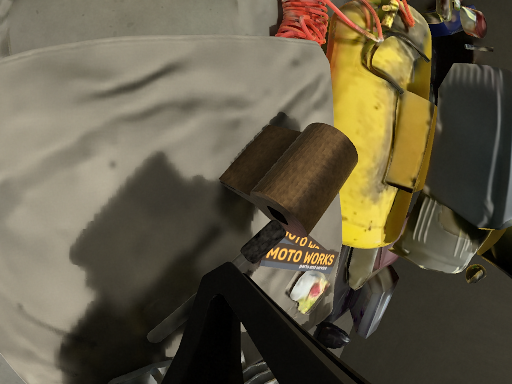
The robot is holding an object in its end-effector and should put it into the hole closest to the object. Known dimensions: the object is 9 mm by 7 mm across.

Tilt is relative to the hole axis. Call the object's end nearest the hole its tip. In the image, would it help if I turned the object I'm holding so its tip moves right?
No
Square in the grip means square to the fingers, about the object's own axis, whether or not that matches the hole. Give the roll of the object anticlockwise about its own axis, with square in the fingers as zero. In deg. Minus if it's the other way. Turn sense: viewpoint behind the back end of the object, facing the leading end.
-18
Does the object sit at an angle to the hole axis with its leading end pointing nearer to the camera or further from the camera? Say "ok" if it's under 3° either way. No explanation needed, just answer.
Nearer
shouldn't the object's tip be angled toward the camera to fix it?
no
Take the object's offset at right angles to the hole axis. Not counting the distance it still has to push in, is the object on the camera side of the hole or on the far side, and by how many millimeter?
On the camera side, 9.6 mm.
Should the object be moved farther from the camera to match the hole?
Yes
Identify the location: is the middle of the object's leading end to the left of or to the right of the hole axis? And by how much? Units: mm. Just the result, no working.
3.9 mm right
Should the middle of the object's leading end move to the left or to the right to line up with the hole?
Left
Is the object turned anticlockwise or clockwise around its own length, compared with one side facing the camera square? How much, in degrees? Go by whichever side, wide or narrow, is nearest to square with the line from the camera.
26° anticlockwise
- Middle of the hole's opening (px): [277, 215]
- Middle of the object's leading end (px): [281, 225]
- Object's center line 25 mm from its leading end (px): [237, 266]
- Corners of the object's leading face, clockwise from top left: [273, 216], [284, 226], [288, 234], [278, 224]
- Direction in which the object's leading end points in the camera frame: [0.73, -0.67, 0.11]
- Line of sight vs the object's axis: 85°
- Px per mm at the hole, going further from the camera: 0.6
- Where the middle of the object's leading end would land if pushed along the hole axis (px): [288, 216]
